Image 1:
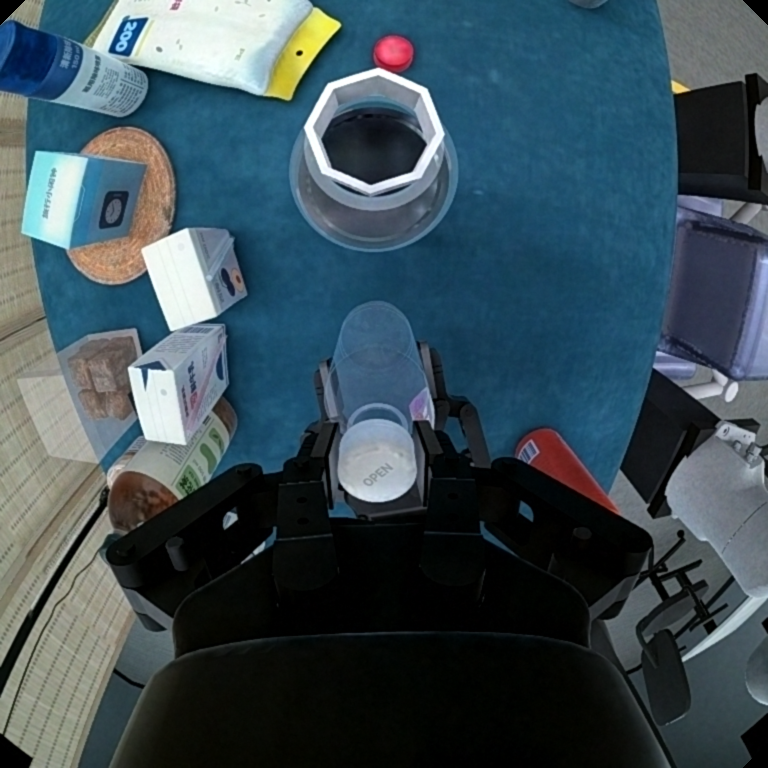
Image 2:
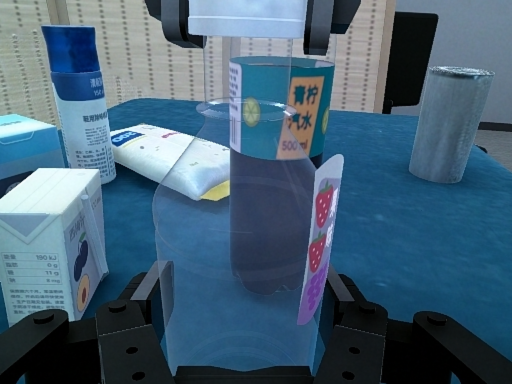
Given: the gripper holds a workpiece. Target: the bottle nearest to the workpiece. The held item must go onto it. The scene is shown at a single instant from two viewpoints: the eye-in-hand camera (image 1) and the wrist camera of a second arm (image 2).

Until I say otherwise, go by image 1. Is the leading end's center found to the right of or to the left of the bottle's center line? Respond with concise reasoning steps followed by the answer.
Leading end at (376,450), bottle at (377,431)
Gap along the axis ≈ 18.8 mm
Pushed straight on, it lands at (376,427)
Its miss has a component of 1.3 px left
Scale that way ≈ 2.05 px/mm
Offset = 1.3 / 2.05 = 0.6 mm
=> Left

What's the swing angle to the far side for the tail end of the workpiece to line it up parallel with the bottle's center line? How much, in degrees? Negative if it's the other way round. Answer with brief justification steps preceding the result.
If it were straight, the workpiece would be seen about 37° from end-on
It's seen about 36° from end-on
Its tail end leans 37 - 36 = 1° to the near side, so its leading end points to the far side
=> 1

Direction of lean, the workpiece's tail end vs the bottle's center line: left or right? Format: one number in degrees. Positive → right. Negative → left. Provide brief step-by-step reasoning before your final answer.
Leading end at (376,450)
10 mm back along its center line: (377,464)
If it were straight, that would be at (377,464)
The difference has a component of 0.1 px left
At about 2.38 px/mm, that's 0.1 / 2.38 = 0.0 mm
Its tail end leans asin(0.0 / 10) = 0° that way
=> 0

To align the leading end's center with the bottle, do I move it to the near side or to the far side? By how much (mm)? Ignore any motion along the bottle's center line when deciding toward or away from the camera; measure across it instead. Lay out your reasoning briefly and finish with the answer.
Image 1: leading end at (376,450), bottle at (377,431)
Image 2: leading end at (248,35), bottle at (246,104)
Let g be the gap along the axis, d the offset away from image 1's camera, and s the offset to the right in image 1
s ≈ -0.6 mm
In image 1 it looks 8.5 mm out along the axis: 0.56 g + 0.83 d = 8.5
In image 2 it looks 18.9 mm out along the axis: 0.98 g - 0.2 d - 0.04 s = 18.9
Solving: g = 18.8 mm, d = -2.4 mm
=> 2.4 mm to the far side
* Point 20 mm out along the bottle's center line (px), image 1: (378,456)
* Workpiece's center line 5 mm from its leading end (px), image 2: (248,16)
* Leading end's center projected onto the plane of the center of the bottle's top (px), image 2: (246,102)

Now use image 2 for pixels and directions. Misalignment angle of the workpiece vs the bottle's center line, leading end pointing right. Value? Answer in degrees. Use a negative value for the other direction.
0
